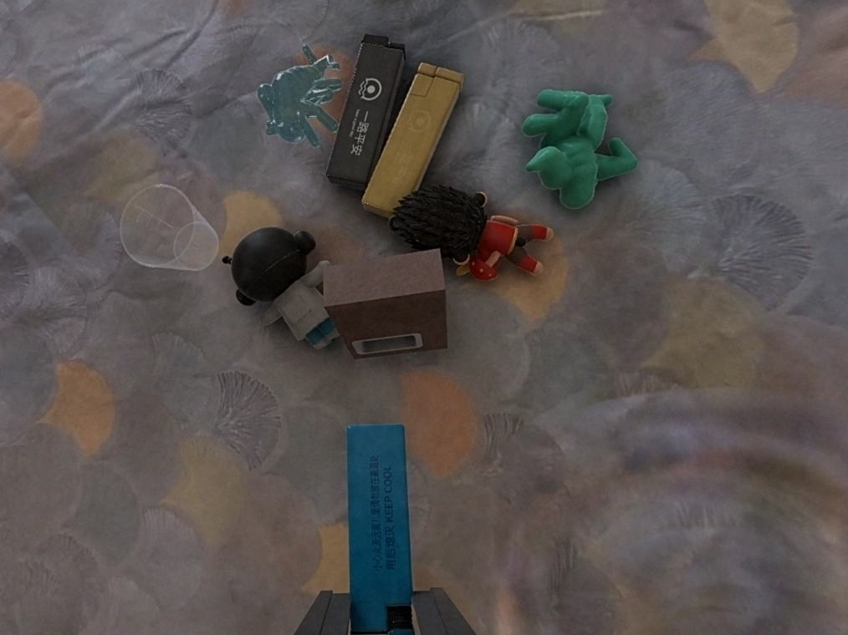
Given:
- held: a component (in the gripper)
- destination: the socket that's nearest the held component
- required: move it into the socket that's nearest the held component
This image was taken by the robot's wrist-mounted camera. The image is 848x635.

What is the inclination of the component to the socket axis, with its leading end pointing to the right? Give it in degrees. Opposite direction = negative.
2
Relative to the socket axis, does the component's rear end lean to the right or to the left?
Left
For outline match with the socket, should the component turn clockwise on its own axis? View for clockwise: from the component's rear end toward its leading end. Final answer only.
No
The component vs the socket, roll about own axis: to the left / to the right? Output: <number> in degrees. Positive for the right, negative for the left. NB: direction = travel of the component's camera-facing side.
9
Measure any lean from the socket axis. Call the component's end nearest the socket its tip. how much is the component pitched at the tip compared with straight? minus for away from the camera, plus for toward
+12°
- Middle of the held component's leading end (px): [375, 424]
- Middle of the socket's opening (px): [387, 344]
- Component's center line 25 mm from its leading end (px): [377, 489]
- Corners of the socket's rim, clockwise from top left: [357, 342], [414, 334], [417, 346], [363, 353]
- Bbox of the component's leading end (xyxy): [345, 423, 404, 426]
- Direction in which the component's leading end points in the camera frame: [-0.03, -0.98, 0.21]
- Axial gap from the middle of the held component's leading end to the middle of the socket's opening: 35.6 mm
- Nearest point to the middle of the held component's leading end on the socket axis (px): [393, 423]
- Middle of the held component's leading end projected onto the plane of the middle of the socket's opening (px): [370, 345]
